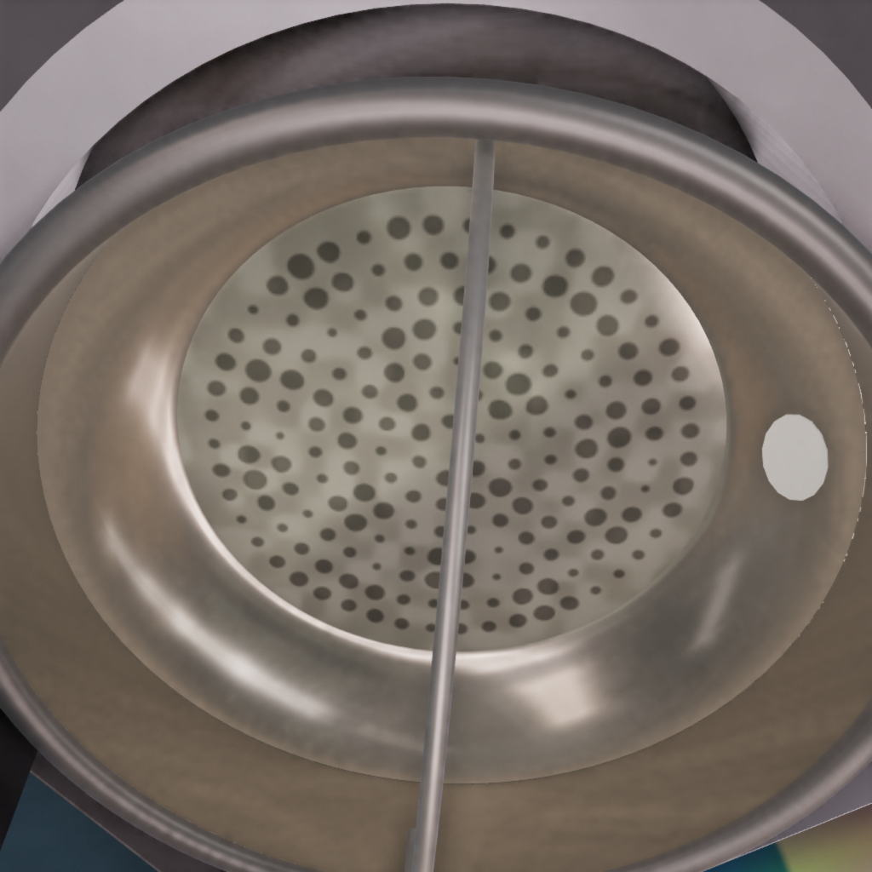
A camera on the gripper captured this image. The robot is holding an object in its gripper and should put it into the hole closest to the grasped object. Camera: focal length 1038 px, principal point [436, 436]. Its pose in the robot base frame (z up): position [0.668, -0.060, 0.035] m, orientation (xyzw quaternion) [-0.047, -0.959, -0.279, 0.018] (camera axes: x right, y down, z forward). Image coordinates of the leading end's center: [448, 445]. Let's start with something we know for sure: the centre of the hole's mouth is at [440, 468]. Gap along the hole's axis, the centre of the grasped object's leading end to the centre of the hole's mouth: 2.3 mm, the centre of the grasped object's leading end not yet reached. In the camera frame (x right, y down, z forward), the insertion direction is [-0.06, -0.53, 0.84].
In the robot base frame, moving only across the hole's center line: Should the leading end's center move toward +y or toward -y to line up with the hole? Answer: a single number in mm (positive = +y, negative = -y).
3.3
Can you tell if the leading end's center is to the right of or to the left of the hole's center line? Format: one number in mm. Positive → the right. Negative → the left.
0.7
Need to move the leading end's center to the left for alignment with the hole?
Yes
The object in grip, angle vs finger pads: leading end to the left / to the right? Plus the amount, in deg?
Right, 1°
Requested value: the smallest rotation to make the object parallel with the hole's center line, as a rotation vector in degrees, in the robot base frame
[0, -6, 0]
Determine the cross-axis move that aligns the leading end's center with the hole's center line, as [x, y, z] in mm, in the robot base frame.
[0.6, 3.3, 0.0]
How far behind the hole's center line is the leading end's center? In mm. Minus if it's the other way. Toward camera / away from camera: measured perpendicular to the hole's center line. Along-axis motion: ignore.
-3.3
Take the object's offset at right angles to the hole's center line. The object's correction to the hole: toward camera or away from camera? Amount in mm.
Away from camera, 3.3 mm.
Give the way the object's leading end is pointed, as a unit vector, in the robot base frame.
[-0.10, 0.01, -0.99]
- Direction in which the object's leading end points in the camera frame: [0.04, -0.54, 0.84]
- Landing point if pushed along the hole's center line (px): [446, 425]
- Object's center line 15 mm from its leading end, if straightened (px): [469, 607]
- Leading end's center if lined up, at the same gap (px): [442, 489]
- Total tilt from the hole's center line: 6°
